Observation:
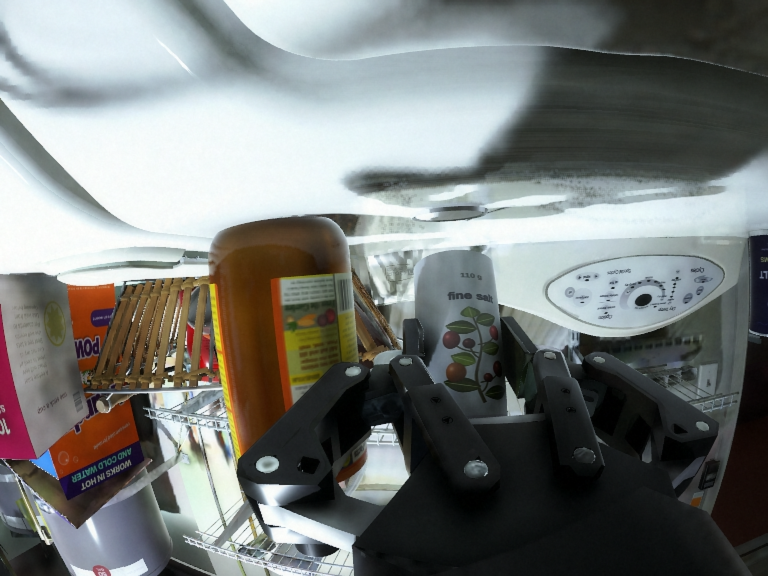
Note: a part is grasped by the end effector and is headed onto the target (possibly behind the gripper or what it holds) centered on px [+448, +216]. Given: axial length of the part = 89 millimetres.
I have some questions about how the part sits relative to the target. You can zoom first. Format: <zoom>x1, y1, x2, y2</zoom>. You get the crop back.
<zoom>280, 160, 550, 430</zoom>
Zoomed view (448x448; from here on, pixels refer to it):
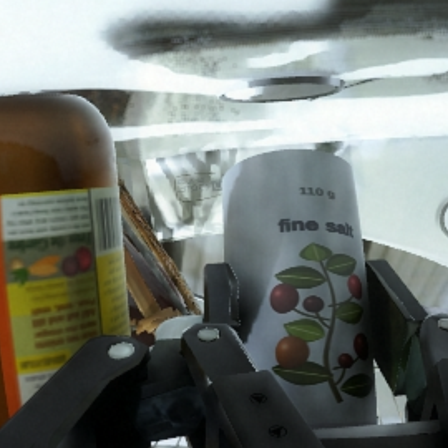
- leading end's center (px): [287, 181]
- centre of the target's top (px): [280, 93]
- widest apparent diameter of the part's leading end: 132 px
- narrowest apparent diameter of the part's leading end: 58 px
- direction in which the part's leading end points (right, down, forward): [0.00, -0.92, 0.40]
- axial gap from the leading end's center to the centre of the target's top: 27.1 mm
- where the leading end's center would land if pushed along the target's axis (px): [281, 92]
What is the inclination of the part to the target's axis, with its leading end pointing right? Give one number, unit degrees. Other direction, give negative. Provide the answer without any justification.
-1
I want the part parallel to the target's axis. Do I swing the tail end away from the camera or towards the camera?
away
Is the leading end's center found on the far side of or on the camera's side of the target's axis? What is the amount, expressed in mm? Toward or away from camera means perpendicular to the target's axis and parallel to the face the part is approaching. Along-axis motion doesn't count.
Unclear from this view: somewhere between 7.0 mm to the camera's side and 9.0 mm to the far side. I'd look again from closer, or from another side.
